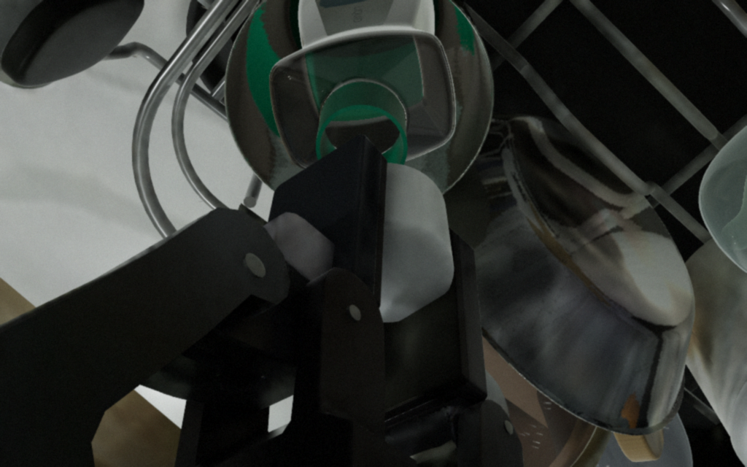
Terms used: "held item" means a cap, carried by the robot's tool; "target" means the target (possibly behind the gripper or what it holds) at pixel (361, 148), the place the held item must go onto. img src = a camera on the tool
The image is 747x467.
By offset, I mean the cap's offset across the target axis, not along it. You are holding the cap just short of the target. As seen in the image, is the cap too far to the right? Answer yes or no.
Yes
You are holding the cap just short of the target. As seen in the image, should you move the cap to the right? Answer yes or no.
No
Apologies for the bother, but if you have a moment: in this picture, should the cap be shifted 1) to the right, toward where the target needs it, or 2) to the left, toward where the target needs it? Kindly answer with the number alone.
2
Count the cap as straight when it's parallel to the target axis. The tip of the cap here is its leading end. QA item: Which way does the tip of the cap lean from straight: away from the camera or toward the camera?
The tip leans 8° toward the camera.
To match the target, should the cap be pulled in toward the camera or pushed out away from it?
Pulled in
